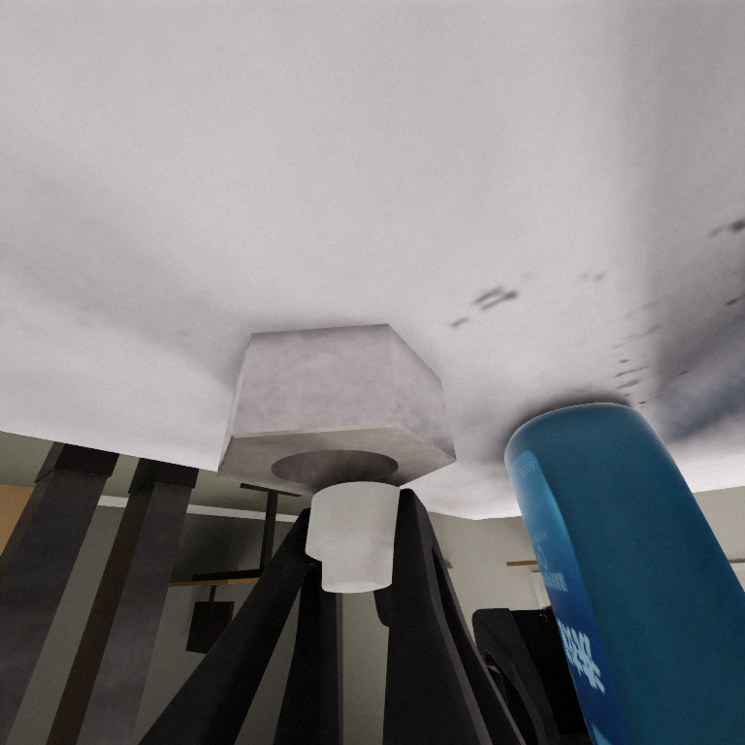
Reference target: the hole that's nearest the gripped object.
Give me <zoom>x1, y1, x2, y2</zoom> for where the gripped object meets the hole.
<zoom>230, 350, 530, 650</zoom>
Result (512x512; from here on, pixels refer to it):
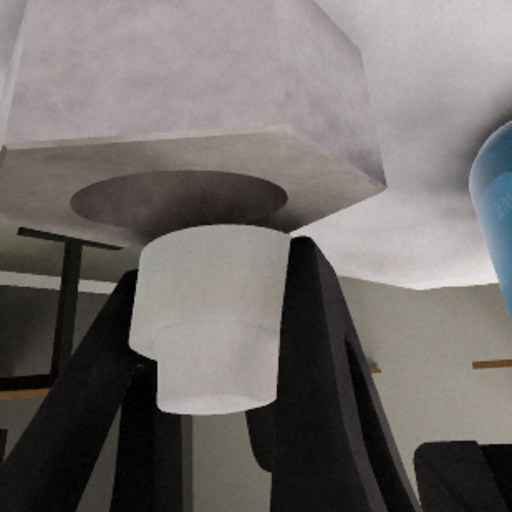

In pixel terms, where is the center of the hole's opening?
[181, 205]

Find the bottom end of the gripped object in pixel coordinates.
[226, 260]

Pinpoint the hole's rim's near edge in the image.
[175, 170]

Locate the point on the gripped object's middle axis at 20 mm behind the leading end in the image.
[226, 386]

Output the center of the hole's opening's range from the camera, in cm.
8.9 cm

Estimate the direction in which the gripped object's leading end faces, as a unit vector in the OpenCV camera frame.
[-0.02, -0.73, 0.68]

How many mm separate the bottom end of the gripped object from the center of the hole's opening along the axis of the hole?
5 mm

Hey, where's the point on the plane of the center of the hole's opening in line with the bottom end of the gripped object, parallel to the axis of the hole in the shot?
[225, 234]

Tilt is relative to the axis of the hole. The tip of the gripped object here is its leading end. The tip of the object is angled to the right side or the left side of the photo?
It is angled to the right side.

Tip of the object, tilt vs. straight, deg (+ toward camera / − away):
-10°

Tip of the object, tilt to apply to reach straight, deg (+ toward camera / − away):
10°

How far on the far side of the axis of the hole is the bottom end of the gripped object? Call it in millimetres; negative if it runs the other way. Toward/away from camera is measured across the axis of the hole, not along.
21
